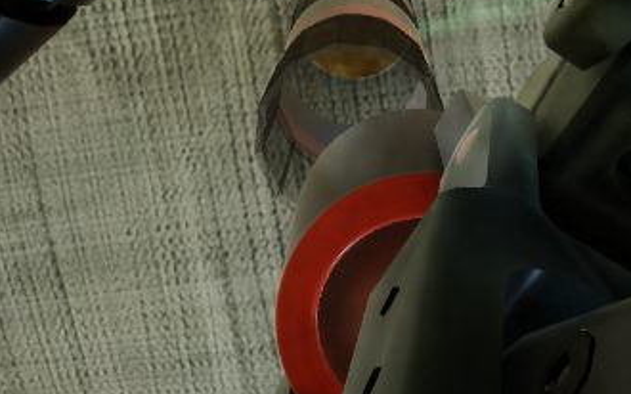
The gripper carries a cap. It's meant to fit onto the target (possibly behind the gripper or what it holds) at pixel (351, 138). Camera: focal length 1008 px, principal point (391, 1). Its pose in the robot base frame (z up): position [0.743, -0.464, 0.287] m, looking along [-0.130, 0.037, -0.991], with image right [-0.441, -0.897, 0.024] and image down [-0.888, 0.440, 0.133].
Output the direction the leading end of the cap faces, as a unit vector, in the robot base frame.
[-0.07, 0.01, -1.00]
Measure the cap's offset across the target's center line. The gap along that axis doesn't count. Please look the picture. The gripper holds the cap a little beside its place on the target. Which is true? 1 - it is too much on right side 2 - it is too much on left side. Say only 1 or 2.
1
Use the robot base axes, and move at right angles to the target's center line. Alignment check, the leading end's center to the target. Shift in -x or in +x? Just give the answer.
+x
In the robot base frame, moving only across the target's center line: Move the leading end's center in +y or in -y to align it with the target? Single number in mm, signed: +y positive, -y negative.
4.5
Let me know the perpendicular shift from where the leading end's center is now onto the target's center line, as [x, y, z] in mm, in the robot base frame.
[14.8, 4.5, 0.0]
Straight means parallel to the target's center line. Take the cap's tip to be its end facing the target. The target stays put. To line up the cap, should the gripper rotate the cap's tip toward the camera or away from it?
Rotate the tip 4° toward the camera.
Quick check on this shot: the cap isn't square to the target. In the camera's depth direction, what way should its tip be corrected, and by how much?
Toward the camera, 4°
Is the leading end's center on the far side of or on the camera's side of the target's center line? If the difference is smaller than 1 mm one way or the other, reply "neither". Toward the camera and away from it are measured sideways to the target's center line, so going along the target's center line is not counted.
Far side
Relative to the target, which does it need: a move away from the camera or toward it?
toward
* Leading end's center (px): (417, 228)
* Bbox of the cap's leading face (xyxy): [295, 108, 539, 346]
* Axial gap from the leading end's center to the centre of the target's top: 12.6 mm
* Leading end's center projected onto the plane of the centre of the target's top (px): (413, 202)
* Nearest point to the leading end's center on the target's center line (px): (350, 159)
